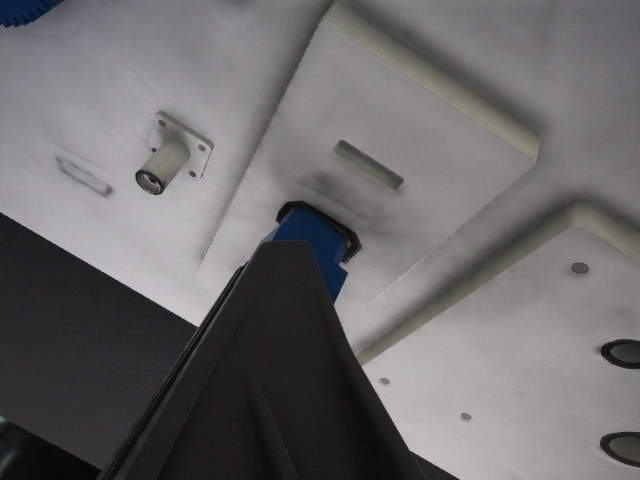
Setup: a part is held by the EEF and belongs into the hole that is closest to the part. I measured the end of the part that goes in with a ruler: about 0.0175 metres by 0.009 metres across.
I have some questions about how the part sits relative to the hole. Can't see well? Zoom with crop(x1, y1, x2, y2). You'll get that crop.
crop(260, 160, 400, 300)
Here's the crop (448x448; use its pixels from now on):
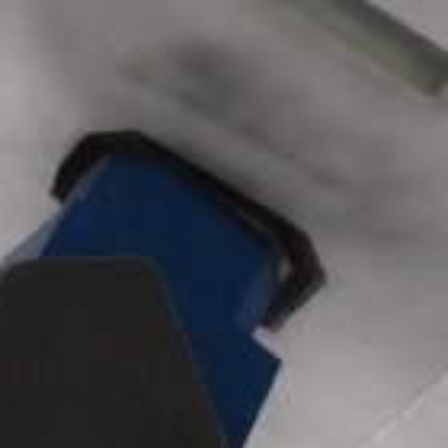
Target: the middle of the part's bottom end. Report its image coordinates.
[189, 220]
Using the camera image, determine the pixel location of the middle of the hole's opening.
[190, 223]
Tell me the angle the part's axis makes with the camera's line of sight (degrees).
51°
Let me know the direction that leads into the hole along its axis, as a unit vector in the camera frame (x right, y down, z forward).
[0.36, -0.71, 0.61]
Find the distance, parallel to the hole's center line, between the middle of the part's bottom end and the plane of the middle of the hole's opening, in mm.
1.8 mm
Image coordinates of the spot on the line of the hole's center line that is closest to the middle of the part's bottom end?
[182, 239]
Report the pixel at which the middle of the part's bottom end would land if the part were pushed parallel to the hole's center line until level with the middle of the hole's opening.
[197, 205]
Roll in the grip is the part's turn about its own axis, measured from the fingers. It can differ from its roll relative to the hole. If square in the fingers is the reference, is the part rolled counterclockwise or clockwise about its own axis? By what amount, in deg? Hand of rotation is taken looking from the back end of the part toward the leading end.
Clockwise, 3°
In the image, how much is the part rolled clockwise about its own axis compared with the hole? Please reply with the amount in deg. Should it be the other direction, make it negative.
10
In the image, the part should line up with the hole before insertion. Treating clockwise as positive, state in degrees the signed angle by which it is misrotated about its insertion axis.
+10°
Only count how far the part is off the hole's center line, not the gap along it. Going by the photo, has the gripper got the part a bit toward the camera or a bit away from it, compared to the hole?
A bit toward the camera, 2.6 mm.
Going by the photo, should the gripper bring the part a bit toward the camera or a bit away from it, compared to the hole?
A bit away from the camera, 2.6 mm.
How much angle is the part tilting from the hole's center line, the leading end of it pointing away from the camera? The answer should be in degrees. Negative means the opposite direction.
1
